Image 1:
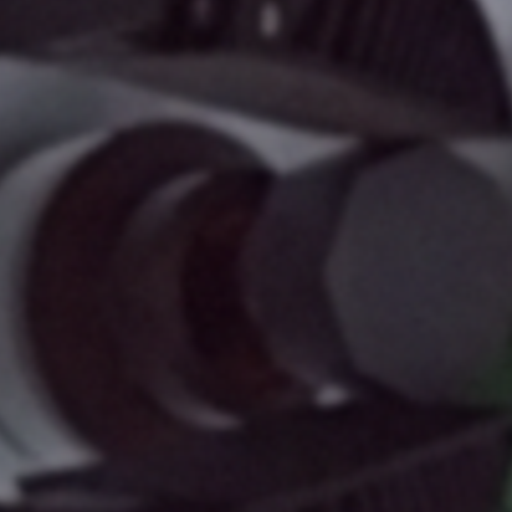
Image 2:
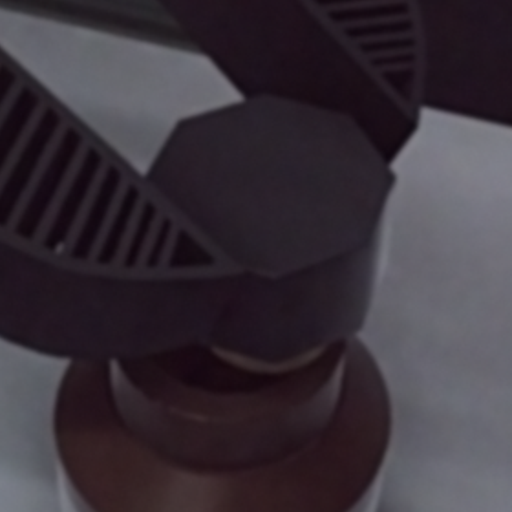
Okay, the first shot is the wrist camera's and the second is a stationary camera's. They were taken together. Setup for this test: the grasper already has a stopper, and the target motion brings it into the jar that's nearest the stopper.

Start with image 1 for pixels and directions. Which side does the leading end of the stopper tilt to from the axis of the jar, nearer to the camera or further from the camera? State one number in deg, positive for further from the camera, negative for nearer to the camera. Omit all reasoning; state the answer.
+1

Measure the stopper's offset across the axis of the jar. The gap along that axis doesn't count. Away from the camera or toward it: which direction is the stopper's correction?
Toward the camera.

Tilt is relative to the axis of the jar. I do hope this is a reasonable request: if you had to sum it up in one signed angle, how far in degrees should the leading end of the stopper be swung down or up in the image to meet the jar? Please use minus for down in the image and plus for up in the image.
-4°

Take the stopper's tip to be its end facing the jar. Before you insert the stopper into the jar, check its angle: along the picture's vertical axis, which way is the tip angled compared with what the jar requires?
Up

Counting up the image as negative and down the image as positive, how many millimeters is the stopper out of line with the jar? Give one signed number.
-2 mm

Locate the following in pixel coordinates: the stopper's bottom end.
(297, 271)

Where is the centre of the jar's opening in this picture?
(258, 294)

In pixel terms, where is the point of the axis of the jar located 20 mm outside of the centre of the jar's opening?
(344, 285)

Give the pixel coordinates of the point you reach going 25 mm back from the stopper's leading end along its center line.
(411, 272)

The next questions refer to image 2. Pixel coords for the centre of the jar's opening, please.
(229, 323)

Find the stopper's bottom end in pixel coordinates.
(269, 318)

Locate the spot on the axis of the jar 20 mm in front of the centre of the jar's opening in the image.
(234, 227)

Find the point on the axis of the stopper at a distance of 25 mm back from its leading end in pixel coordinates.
(269, 199)

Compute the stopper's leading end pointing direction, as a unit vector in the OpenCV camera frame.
[-0.07, 0.69, 0.72]

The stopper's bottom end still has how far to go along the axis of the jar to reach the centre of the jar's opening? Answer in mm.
3 mm

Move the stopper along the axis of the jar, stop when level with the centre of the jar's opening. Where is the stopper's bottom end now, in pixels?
(268, 330)

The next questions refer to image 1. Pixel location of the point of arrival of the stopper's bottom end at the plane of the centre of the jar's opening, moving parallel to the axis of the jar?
(286, 272)

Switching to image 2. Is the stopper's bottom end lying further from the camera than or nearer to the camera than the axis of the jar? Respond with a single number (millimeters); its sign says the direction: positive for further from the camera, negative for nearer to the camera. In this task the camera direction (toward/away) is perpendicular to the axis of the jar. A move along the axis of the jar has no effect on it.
-1

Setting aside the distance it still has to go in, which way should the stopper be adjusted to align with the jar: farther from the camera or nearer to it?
Farther
